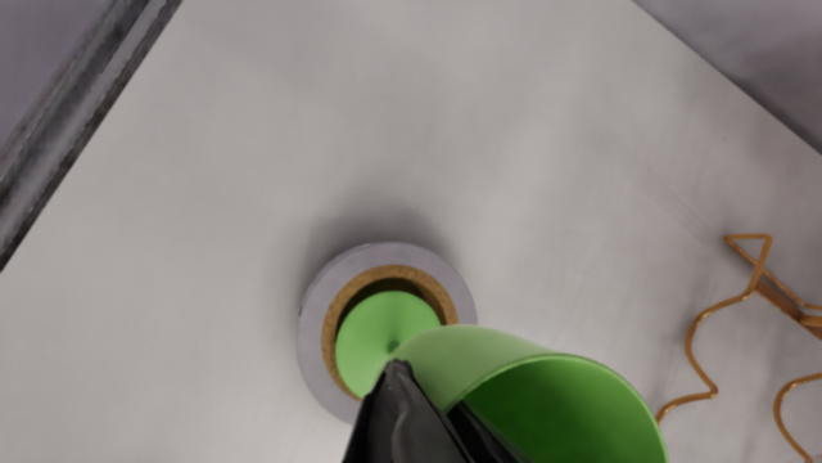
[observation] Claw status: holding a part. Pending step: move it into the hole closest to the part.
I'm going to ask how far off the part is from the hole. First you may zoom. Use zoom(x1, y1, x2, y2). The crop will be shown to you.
zoom(270, 210, 520, 460)
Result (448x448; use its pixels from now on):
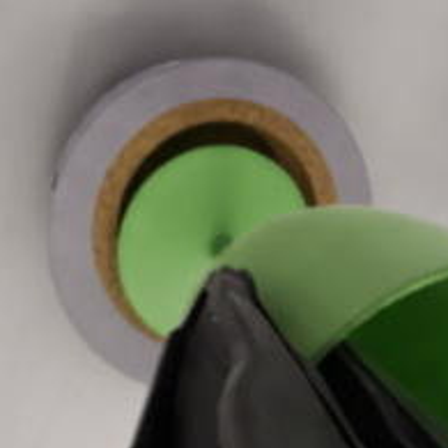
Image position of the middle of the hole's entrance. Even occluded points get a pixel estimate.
(221, 224)
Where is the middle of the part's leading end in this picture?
(217, 244)
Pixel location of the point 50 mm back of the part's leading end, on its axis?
(256, 287)
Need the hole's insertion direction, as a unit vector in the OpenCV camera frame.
[-0.27, 0.04, 0.96]
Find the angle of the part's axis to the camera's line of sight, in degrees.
21 degrees
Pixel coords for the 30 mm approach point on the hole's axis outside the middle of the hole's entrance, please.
(240, 244)
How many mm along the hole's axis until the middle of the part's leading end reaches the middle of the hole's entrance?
Hard to tell from this far: probably 0 to 7 mm. A closer look would settle it.
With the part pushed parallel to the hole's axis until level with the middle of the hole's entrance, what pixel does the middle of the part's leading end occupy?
(215, 242)
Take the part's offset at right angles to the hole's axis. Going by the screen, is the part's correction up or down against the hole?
The correction is up on the screen.
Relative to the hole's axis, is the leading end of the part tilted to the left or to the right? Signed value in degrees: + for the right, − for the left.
-1
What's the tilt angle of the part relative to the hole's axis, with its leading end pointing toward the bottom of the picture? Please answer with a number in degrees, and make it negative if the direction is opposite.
0
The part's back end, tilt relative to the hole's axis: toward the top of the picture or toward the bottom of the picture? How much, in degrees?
0 degrees
